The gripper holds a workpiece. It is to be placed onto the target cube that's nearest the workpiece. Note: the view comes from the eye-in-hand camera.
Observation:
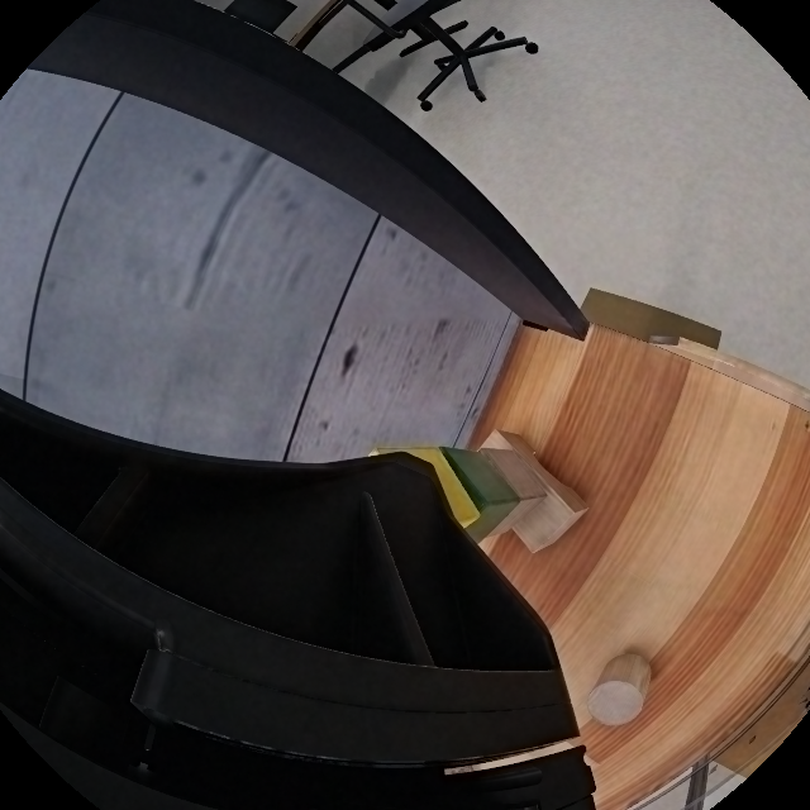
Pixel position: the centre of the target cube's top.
[438, 500]
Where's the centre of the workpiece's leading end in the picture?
[433, 502]
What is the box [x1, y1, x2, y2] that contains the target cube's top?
[397, 443, 487, 555]
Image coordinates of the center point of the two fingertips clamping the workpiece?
[389, 493]
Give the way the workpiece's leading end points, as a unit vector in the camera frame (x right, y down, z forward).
[0.68, 0.09, 0.73]
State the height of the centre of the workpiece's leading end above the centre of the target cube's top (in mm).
2.9
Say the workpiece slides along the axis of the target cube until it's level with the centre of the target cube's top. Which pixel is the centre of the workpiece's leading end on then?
[438, 501]
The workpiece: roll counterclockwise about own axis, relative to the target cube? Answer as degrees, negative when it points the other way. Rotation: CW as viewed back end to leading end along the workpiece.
-9
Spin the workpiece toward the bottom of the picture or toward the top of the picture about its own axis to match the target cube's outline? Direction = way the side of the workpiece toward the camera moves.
Up
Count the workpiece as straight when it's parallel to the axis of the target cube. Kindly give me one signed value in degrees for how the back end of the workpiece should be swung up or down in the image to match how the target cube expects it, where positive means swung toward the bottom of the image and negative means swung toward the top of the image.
-5°
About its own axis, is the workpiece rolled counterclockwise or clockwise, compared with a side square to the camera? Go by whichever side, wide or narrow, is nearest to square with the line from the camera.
Counterclockwise
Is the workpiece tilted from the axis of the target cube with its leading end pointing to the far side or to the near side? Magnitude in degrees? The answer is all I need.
0 deg
